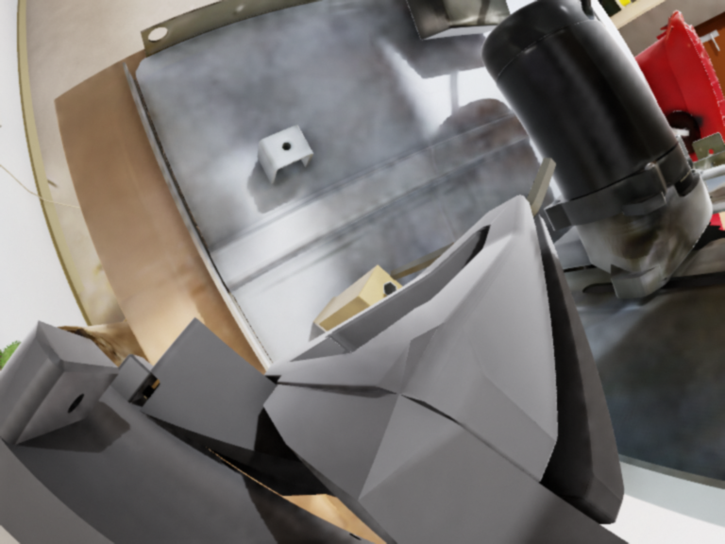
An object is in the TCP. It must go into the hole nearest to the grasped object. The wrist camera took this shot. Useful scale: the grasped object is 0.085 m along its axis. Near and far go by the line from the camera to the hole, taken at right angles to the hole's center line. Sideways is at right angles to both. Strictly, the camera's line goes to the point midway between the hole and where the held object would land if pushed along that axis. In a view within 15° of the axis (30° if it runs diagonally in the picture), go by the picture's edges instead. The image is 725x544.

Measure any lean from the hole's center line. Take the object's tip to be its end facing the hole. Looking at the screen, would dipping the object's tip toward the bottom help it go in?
Yes

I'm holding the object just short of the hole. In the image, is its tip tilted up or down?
Up

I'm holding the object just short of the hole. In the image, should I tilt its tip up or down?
Down

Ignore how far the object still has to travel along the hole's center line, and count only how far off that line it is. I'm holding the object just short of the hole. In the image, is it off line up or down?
up

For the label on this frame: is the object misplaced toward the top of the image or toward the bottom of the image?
Top

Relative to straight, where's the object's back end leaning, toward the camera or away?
It's leaning toward the camera.
